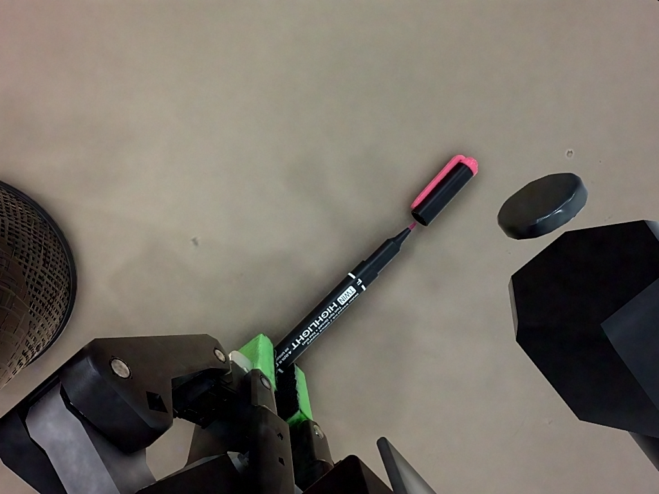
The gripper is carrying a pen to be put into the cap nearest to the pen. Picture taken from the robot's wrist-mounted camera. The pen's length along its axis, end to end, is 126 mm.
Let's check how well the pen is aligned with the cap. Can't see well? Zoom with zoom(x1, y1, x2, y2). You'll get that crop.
zoom(360, 180, 460, 280)
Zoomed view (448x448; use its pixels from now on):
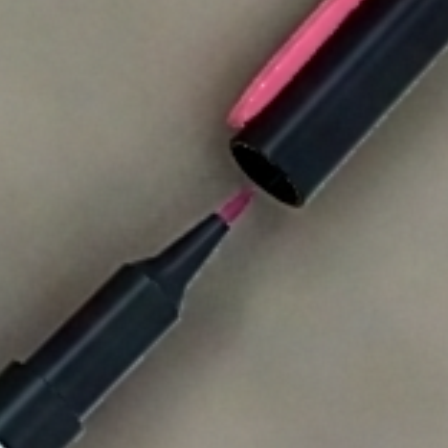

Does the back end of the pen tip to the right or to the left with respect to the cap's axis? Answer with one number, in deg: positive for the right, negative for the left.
-1.9

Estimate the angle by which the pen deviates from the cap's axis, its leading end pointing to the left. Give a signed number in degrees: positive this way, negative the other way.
-1.9

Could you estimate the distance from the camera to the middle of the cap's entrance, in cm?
21.0 cm

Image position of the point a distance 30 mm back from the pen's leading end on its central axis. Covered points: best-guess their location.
x=55, y=387

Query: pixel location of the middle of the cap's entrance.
x=265, y=174

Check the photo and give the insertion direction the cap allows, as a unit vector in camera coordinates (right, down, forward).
[0.69, -0.72, 0.10]

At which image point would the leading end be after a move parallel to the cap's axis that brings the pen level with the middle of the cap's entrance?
x=269, y=171

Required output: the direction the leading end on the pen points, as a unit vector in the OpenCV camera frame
[0.71, -0.69, 0.14]

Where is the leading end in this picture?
x=253, y=188

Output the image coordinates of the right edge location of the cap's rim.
x=295, y=201

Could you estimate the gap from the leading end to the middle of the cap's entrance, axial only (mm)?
3 mm

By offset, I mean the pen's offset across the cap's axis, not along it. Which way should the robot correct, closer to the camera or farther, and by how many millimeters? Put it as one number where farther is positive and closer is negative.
+2 mm

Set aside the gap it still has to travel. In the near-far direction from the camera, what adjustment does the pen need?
Move it farther from the camera.

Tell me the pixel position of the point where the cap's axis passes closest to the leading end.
x=249, y=191
